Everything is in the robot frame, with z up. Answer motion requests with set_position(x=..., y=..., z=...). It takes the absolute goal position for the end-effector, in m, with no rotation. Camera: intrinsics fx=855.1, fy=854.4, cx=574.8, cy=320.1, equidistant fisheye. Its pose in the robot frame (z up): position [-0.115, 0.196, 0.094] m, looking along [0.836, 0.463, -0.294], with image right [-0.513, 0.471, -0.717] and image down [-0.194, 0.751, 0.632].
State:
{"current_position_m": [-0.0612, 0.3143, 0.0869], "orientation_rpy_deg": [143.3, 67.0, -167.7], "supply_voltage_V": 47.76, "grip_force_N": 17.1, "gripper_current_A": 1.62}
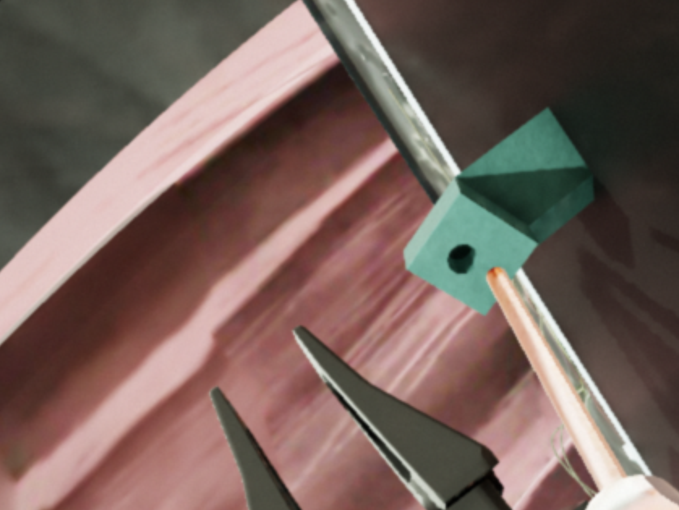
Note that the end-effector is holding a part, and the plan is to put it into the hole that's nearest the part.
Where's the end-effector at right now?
[-0.0612, 0.3143, 0.0869]
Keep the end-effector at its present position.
set_position(x=-0.0612, y=0.3143, z=0.0869)
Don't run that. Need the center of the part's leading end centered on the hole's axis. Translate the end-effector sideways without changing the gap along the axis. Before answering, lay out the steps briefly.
Now at [-0.0612, 0.3143, 0.0869]
Move by [0.0025, -0.0019, 0.0068]
x: -0.0612 + 0.0025 = -0.0587
y: 0.3143 - 0.0019 = 0.3124
z: 0.0869 + 0.0068 = 0.0937
So: set_position(x=-0.0587, y=0.3124, z=0.0937)
